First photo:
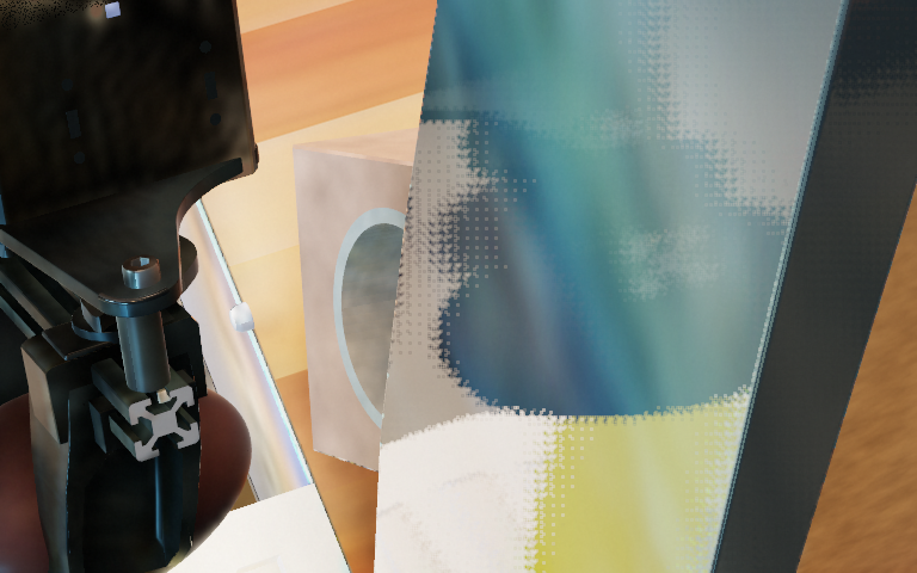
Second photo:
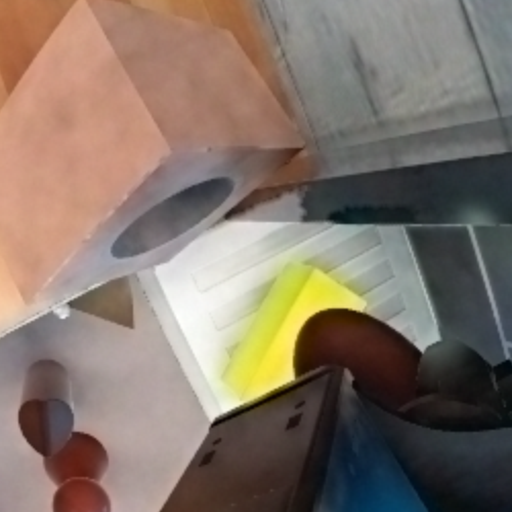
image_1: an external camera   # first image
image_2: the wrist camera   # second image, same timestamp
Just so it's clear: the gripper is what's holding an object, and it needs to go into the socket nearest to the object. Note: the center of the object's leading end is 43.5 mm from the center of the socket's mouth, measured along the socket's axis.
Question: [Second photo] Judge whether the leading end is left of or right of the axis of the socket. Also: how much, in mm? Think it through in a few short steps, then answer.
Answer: Leading end at (311, 316), socket at (173, 219)
Gap along the axis ≈ 43.5 mm
Pushed straight in, it lands at (229, 184)
Its miss has a component of 66.1 px right
Scale that way ≈ 3.54 px/mm
Offset = 66.1 / 3.54 = 18.7 mm
So: right, 18.7 mm

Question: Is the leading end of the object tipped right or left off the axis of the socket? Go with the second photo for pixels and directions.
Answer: left

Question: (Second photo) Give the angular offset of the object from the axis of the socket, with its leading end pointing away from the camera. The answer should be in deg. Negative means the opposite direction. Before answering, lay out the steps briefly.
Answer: If it were straight, the object would be seen about 90° from end-on
It's seen about 100° from end-on
Its rear end leans 100 - 90 = 10° farther from the camera, so its leading end points closer to the camera
So: -10
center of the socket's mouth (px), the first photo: (395, 326)
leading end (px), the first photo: (243, 428)
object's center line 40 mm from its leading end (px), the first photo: (43, 508)
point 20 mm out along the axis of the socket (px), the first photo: (307, 343)
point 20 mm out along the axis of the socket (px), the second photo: (209, 279)
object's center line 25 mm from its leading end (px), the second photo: (363, 386)
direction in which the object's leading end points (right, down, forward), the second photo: [-0.58, -0.81, -0.11]
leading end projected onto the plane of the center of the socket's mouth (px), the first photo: (444, 387)

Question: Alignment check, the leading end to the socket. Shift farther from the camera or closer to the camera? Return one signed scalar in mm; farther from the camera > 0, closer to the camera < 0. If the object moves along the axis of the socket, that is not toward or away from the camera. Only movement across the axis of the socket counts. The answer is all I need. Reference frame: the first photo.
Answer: +13.2

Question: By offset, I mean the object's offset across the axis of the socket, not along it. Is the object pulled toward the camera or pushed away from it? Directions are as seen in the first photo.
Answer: pulled

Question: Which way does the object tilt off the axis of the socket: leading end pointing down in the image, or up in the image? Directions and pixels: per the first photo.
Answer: up

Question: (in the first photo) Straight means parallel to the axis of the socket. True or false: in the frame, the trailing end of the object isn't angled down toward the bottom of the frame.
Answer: False
